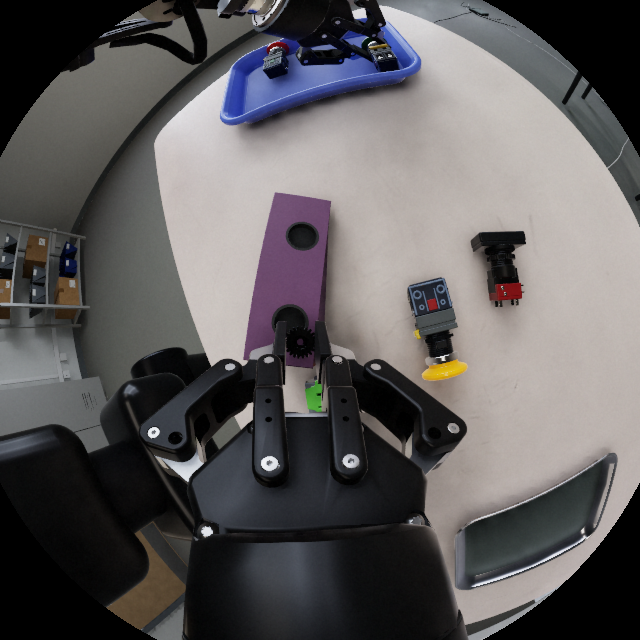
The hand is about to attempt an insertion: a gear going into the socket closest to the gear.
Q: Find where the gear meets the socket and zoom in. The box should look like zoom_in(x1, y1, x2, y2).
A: zoom_in(230, 280, 350, 400)
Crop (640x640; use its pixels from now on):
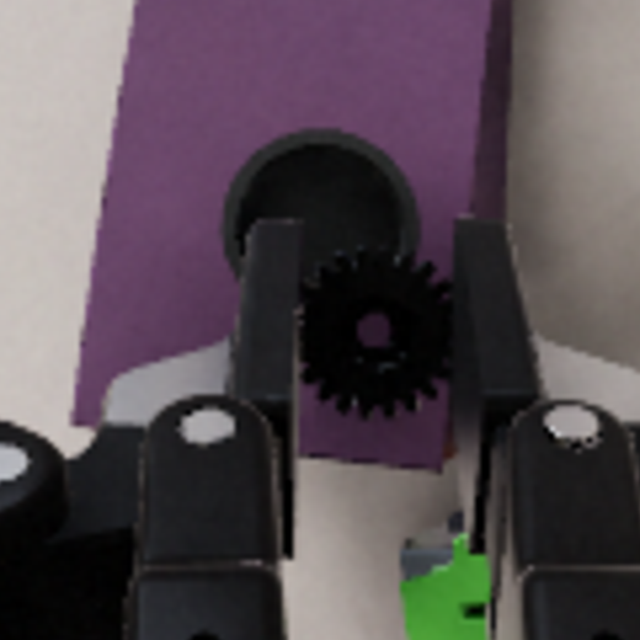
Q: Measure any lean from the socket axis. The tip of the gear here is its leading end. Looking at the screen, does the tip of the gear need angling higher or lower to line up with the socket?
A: Lower
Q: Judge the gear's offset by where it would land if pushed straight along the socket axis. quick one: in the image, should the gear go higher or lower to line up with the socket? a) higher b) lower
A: a
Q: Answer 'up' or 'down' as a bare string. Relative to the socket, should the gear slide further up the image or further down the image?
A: up
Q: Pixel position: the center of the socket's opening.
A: [321, 226]
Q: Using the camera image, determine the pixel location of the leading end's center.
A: [372, 328]
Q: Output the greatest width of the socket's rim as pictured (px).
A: 169 px
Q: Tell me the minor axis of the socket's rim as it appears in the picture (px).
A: 166 px
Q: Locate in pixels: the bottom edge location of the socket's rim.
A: [319, 311]
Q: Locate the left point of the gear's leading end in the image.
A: [289, 326]
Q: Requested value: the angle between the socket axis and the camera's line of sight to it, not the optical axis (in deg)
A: 9°
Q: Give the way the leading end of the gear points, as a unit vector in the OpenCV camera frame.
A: [-0.12, 0.05, 0.99]
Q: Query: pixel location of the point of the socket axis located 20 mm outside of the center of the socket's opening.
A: [327, 202]
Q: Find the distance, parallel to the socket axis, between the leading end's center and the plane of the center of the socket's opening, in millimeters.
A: Hard to tell when looking along the axis: probably 3 to 23 mm. A look from the side would help.
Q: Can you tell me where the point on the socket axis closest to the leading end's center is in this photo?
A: [327, 205]
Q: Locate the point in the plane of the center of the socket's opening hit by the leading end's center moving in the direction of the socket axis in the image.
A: [362, 338]
